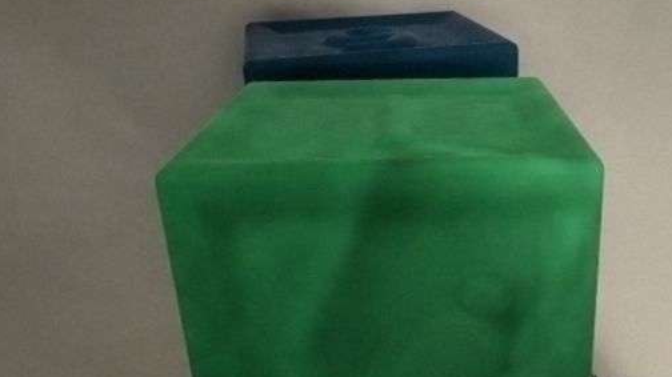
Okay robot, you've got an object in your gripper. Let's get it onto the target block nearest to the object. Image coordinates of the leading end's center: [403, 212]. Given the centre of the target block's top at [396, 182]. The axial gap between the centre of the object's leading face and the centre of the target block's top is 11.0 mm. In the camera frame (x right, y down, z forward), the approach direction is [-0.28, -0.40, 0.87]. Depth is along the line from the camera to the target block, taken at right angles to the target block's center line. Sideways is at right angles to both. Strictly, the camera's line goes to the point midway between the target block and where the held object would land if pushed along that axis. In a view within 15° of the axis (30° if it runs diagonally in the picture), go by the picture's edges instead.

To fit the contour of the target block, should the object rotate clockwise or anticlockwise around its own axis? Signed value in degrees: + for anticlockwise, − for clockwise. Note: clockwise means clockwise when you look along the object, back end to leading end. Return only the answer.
1

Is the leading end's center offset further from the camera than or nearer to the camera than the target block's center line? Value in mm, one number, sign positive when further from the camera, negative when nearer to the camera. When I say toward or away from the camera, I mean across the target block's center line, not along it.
2

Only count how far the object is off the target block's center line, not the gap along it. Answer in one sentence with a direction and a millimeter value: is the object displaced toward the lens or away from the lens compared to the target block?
It is displaced 2 mm away from the lens.

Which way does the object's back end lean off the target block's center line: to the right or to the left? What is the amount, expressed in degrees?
Left, 10°

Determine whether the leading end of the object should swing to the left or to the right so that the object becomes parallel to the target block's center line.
Left

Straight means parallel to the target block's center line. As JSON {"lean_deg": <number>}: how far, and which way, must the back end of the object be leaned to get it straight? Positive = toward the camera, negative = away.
{"lean_deg": -5}

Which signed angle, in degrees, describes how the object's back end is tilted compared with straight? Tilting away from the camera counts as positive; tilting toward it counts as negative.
-5°

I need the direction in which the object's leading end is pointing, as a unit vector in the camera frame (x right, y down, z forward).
[-0.08, -0.40, 0.91]

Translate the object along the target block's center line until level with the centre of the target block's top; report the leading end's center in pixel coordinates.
[393, 193]
